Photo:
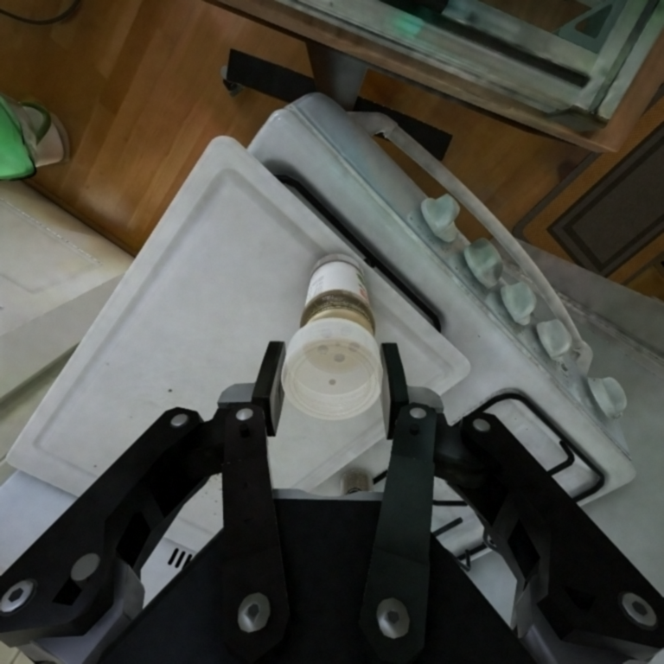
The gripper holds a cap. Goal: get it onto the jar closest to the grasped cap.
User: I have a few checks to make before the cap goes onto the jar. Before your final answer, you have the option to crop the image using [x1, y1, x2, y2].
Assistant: [270, 260, 430, 420]
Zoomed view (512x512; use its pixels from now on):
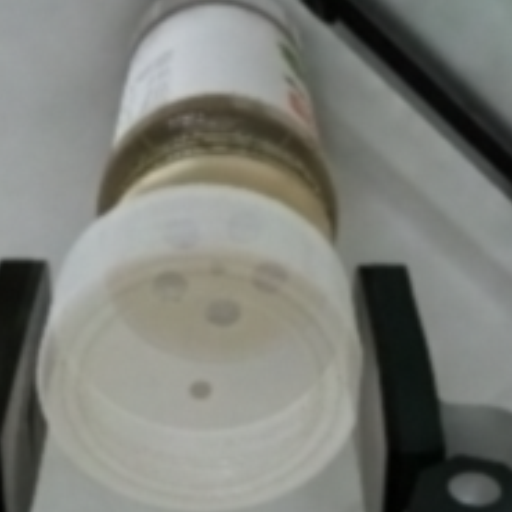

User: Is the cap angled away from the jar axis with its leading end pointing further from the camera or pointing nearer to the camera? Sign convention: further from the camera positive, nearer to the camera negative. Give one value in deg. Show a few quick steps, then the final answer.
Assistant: If it were straight, the cap would be seen about 32° from end-on
It's seen about 33° from end-on
Its rear end leans 33 - 32 = 1° further from the camera, so its leading end points nearer to the camera
Answer: -1

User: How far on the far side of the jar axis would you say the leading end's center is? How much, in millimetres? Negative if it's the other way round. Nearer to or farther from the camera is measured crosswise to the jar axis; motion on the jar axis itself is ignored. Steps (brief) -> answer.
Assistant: Leading end at (202, 317), jar at (217, 269)
Gap along the axis ≈ 22.6 mm
Pushed straight on, it lands at (204, 244)
Its miss has a component of 24.0 px nearer to the camera
Scale that way ≈ 5.25 px/mm
Offset = 24.0 / 5.25 = 4.6 mm
Answer: -4.6

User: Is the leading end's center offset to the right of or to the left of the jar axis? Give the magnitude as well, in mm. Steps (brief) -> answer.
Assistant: Leading end at (202, 317), jar at (217, 269)
Gap along the axis ≈ 22.6 mm
Pushed straight on, it lands at (204, 244)
Its miss has a component of 13.3 px to the left
Scale that way ≈ 6.0 px/mm
Offset = 13.3 / 6.0 = 2.2 mm
Answer: left, 2.2 mm
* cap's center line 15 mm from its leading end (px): (200, 378)
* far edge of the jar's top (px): (215, 367)
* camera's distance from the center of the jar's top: 17.9 cm
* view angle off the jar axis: 30°
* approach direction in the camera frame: [0.02, -0.46, 0.89]
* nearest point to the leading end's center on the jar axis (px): (217, 344)
